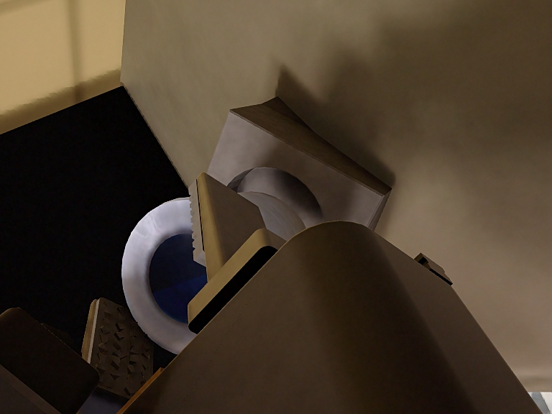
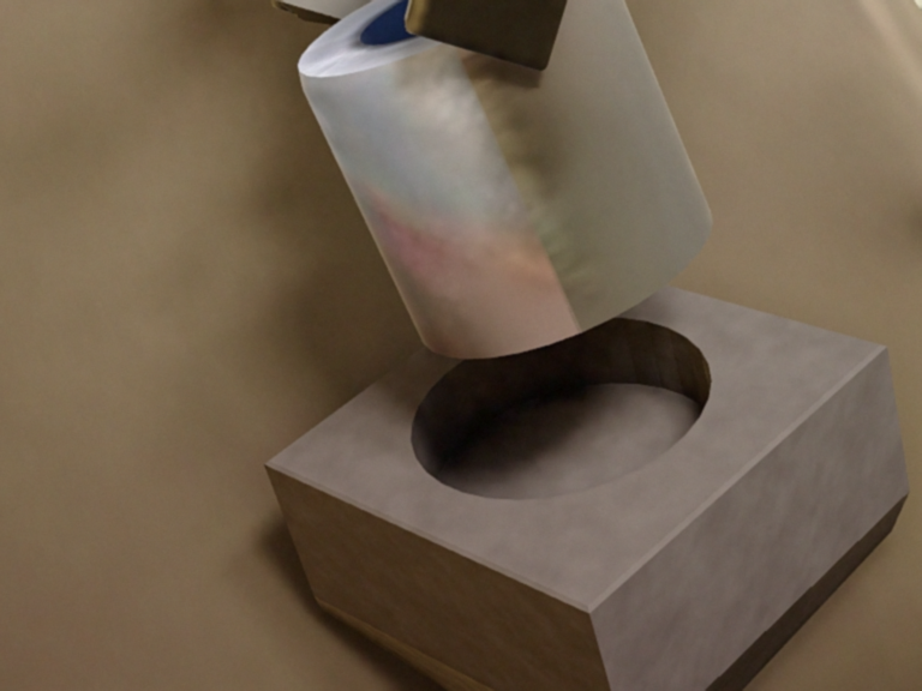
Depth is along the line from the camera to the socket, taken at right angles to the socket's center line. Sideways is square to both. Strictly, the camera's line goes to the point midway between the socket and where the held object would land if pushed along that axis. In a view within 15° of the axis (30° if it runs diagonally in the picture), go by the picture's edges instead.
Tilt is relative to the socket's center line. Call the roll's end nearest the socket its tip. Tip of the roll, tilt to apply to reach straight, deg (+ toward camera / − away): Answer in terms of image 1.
9°
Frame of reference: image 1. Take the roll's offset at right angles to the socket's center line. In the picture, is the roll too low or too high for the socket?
It's too low in the picture.
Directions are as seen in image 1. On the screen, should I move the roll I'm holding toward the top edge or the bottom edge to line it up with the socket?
top
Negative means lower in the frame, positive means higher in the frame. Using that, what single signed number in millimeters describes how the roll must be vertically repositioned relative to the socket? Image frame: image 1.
+7.0 mm
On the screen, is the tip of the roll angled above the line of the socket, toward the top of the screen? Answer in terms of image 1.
No
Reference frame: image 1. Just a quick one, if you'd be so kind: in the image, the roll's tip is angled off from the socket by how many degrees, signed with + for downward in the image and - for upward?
+7°
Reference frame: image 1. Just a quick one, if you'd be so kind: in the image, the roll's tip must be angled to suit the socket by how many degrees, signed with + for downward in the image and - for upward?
-7°
